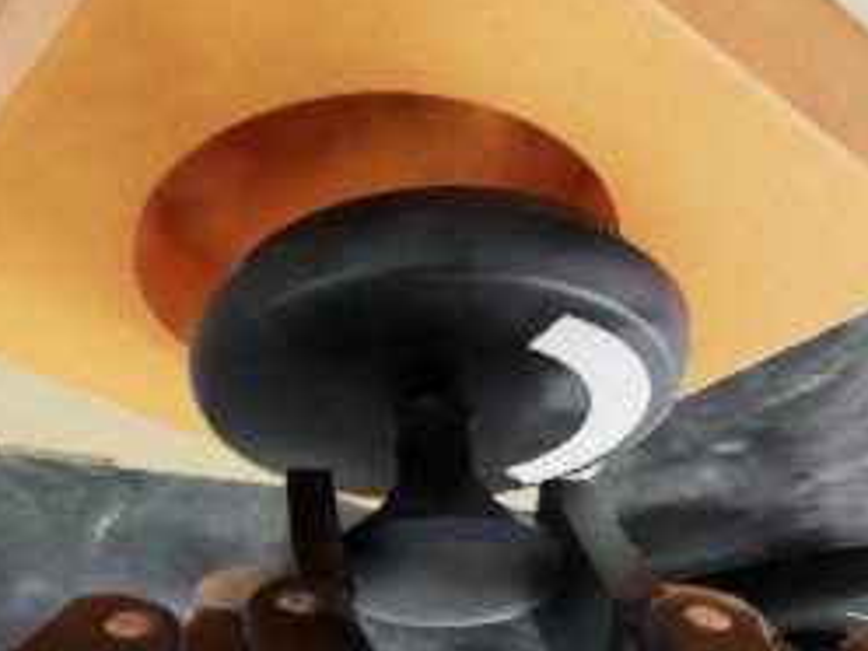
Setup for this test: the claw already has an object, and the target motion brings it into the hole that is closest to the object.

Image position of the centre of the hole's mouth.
[369, 273]
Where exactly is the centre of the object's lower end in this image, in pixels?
[426, 321]
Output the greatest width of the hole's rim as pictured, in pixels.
487 px
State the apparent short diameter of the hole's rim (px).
308 px
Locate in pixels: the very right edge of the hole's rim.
[618, 261]
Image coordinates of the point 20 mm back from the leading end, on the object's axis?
[434, 433]
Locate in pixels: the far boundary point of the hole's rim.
[377, 400]
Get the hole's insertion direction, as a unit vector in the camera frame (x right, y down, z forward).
[0.07, -0.83, 0.55]
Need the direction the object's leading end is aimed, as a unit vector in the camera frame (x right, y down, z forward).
[0.05, -0.86, 0.50]
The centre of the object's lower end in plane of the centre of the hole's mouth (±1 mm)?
no
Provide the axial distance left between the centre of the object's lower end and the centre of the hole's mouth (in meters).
0.0069 m
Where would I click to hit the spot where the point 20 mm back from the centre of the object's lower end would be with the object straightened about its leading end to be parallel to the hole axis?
[432, 429]
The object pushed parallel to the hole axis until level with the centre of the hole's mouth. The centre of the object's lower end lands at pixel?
[425, 287]
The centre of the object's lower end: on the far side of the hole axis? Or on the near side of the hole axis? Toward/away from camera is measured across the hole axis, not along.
far side
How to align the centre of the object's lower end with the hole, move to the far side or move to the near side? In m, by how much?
near side, 0.0044 m
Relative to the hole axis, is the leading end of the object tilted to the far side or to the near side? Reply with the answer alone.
near side
